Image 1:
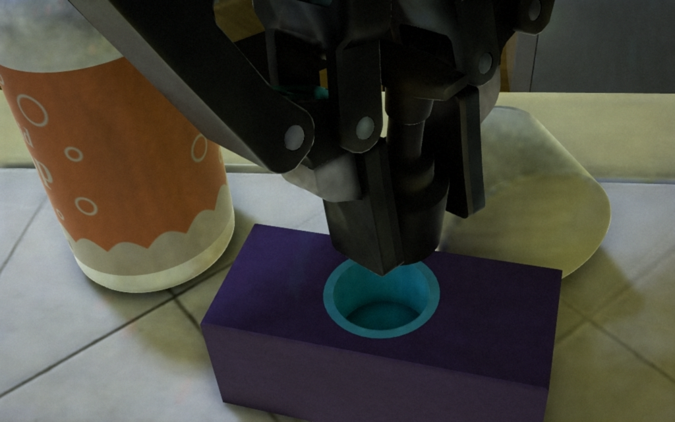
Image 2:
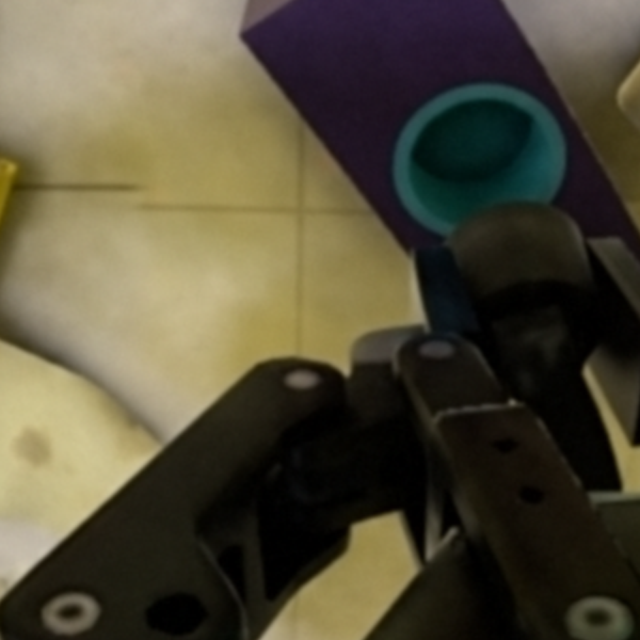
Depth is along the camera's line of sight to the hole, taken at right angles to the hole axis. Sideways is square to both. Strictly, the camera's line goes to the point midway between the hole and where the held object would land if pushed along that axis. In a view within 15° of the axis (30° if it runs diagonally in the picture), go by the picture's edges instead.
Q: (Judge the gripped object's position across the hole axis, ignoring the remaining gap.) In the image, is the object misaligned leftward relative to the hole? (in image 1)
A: No

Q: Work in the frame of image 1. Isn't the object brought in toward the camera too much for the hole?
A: Yes

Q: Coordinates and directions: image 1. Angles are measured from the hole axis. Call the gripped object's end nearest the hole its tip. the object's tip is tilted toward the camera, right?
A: no

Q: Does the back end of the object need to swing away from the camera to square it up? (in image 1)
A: Yes

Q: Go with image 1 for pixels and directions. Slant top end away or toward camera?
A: away

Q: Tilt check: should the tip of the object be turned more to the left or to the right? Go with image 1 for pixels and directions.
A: right

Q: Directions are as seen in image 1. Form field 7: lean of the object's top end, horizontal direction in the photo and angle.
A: Right, 7°

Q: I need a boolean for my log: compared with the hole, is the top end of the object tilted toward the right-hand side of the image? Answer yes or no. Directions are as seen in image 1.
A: yes
